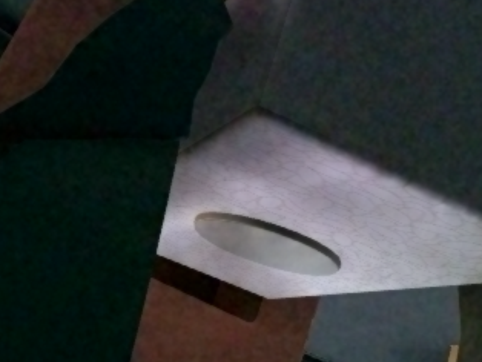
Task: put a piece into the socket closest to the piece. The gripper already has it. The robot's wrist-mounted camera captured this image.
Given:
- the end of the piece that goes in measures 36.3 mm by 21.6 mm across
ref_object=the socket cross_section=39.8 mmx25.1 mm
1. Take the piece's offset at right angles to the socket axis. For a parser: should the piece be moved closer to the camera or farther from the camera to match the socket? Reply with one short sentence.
It should be moved closer to the camera.
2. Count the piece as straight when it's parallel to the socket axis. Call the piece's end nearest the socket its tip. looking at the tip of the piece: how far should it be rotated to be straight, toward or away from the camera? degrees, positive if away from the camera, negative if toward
+2°
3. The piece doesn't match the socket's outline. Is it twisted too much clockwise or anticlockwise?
anticlockwise
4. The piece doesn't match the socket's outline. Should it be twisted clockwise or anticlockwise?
clockwise
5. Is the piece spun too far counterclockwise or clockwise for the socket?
Counterclockwise
